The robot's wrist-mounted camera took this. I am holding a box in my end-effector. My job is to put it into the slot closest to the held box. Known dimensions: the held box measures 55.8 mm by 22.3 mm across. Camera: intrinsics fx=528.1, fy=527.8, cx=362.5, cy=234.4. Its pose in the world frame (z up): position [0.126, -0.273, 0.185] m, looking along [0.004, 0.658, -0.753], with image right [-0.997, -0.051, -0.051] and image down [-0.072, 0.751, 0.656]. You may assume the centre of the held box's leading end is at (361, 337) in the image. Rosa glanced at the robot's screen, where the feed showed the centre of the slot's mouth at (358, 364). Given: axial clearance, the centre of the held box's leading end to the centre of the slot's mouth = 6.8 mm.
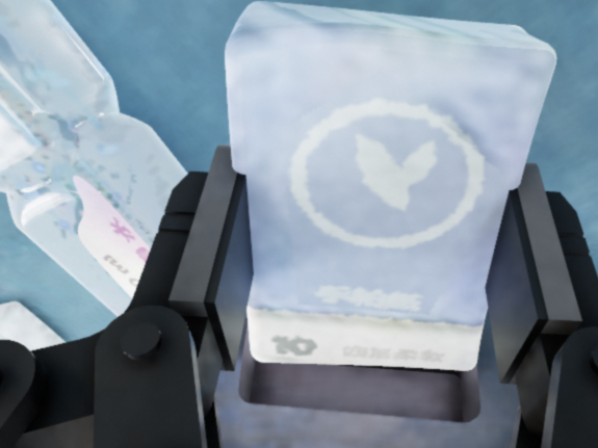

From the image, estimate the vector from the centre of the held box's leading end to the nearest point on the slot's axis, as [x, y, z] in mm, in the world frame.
[0.2, 0.0, 3.2]
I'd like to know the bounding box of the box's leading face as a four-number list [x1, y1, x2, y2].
[253, 305, 471, 374]
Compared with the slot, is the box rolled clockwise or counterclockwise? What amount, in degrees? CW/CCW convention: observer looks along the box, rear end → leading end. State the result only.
Counterclockwise, 2 degrees
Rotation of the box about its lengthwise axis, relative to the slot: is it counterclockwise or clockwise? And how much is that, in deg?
Counterclockwise, 2 degrees
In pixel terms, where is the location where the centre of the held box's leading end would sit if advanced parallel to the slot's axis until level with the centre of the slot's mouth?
(359, 354)
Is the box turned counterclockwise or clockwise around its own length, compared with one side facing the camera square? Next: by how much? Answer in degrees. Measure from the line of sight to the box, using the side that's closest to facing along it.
Counterclockwise, 3 degrees
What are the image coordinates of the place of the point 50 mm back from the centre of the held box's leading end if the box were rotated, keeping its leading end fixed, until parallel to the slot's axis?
(374, 172)
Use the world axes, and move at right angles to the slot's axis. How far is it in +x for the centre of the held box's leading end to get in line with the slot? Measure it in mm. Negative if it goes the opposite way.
0.2
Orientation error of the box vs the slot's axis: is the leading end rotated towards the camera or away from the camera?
Towards
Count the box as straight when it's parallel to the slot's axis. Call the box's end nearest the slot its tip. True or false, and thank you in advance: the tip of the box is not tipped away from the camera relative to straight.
True
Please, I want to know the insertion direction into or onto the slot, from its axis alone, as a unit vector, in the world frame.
[0.00, 1.00, 0.00]
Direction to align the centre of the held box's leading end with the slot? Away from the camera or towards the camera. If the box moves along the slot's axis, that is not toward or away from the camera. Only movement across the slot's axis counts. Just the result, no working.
Towards
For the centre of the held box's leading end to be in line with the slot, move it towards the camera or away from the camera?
Towards
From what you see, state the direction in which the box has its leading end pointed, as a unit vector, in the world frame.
[0.00, 0.99, 0.11]
